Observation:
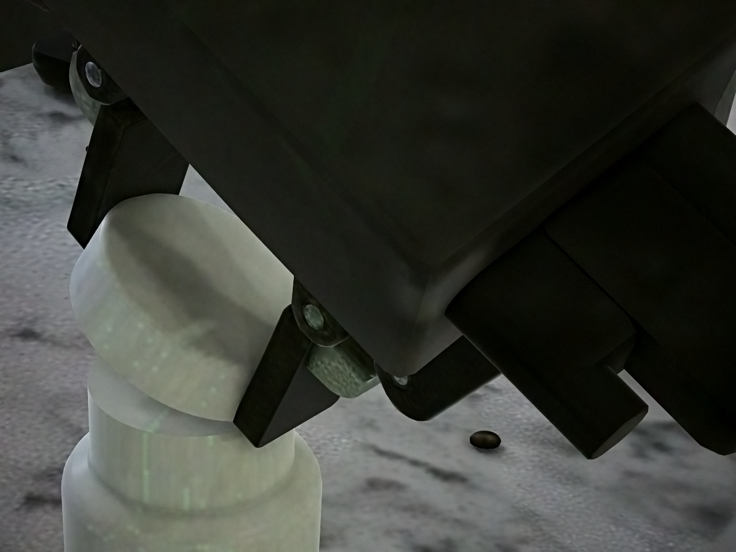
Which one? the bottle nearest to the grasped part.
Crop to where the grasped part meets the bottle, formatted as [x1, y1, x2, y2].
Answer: [0, 100, 440, 540]
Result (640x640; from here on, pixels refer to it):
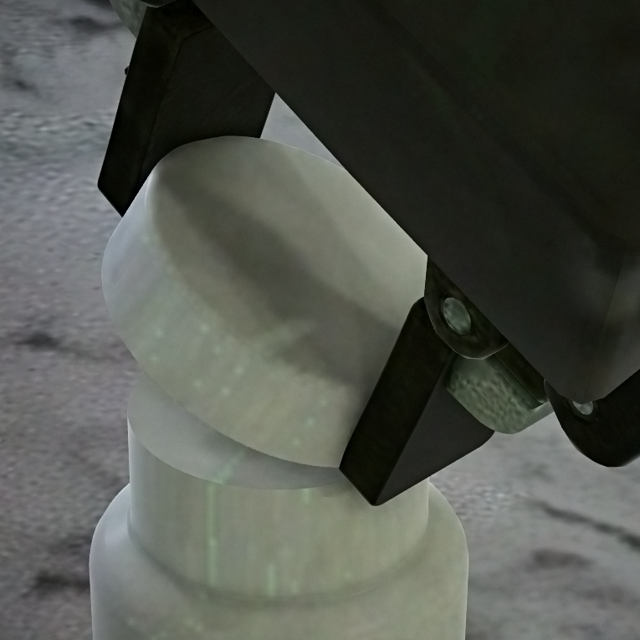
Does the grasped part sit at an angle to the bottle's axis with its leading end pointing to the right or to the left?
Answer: left
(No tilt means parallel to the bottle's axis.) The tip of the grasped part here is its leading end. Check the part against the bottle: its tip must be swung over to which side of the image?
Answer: Right
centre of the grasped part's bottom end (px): x=266, y=331
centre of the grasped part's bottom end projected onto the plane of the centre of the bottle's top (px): x=267, y=418
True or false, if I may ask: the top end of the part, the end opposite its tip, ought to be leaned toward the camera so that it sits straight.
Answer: False
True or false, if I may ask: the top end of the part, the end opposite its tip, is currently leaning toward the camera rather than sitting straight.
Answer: True
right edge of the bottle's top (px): x=432, y=402
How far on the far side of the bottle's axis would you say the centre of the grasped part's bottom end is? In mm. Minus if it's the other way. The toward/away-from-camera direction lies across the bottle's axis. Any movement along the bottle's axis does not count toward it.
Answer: -3.7
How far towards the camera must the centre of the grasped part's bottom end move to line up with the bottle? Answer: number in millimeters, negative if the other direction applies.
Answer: -3.7
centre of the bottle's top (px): x=280, y=403
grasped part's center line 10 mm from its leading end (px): x=301, y=278
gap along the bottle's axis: 13.5 mm
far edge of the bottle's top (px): x=279, y=326
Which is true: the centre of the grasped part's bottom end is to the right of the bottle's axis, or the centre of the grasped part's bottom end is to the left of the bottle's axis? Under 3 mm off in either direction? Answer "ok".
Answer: ok
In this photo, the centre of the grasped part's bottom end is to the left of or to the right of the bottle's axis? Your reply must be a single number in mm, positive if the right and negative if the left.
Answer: -1.8
